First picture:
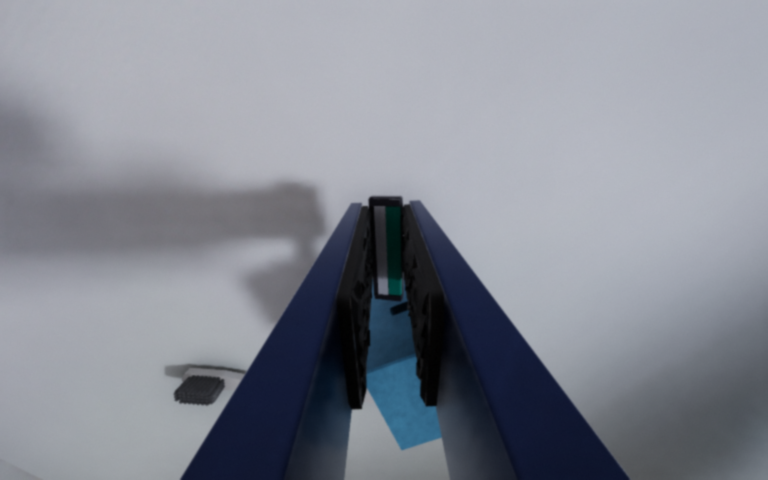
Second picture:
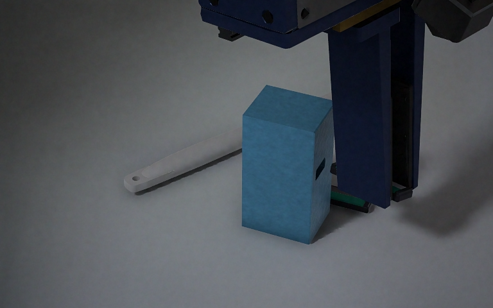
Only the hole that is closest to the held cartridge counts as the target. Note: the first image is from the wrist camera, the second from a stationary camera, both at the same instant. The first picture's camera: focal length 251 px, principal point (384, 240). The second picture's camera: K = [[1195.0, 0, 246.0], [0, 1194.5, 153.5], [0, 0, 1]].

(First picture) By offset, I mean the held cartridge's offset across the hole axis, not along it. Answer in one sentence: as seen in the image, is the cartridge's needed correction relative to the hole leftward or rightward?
Its needed correction is rightward.

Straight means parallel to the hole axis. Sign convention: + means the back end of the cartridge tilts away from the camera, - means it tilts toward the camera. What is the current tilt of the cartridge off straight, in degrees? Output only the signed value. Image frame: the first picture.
-8

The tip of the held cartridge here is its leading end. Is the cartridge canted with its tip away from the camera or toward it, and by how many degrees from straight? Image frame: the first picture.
Tip away from the camera, 8°

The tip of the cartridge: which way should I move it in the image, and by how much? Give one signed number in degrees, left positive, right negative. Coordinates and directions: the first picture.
-19°

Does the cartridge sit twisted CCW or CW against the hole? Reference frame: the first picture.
It sits twisted 16° CW.
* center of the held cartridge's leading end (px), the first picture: (388, 297)
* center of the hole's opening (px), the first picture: (405, 306)
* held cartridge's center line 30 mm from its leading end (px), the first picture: (386, 221)
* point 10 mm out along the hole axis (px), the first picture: (395, 284)
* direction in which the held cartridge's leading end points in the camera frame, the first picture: [0.04, 0.93, 0.37]
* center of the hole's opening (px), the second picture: (320, 168)
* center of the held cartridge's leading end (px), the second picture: (337, 165)
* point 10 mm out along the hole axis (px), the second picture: (341, 174)
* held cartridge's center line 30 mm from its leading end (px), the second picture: (390, 189)
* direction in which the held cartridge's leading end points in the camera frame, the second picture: [-0.72, -0.33, 0.61]
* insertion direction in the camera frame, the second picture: [-0.92, -0.24, 0.32]
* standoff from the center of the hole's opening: 6.5 mm
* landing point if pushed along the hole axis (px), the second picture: (323, 162)
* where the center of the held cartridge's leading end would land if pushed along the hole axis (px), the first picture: (395, 311)

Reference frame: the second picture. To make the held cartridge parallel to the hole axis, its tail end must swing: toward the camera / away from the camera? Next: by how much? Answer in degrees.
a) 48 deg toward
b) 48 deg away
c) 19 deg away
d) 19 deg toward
c

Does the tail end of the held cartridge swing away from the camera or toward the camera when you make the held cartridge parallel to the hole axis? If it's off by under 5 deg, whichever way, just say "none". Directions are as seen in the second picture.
away

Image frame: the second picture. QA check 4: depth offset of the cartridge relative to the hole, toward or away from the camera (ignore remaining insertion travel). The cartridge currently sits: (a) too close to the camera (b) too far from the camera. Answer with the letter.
b

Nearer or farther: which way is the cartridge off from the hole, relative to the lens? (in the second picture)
Farther
